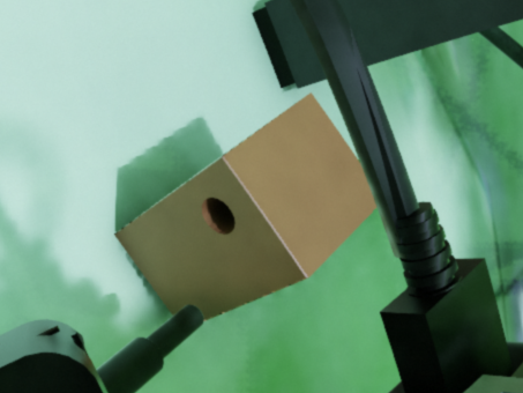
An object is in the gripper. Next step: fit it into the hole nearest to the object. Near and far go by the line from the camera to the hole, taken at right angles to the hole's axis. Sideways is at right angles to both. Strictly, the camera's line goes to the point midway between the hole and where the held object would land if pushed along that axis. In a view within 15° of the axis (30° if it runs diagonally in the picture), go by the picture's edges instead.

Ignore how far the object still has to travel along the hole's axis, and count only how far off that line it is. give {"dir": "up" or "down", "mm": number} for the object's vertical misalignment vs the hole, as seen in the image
{"dir": "down", "mm": 18.2}

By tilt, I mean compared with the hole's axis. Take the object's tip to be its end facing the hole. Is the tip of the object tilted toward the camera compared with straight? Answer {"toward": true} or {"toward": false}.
{"toward": false}

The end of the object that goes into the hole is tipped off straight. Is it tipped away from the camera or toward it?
away

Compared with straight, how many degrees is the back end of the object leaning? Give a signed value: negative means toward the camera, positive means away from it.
-6°

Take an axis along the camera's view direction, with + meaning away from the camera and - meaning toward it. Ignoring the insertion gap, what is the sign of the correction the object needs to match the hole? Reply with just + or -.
-

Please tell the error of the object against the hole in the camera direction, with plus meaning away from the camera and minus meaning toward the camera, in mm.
+10.6 mm

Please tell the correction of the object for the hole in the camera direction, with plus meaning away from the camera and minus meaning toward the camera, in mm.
-10.6 mm
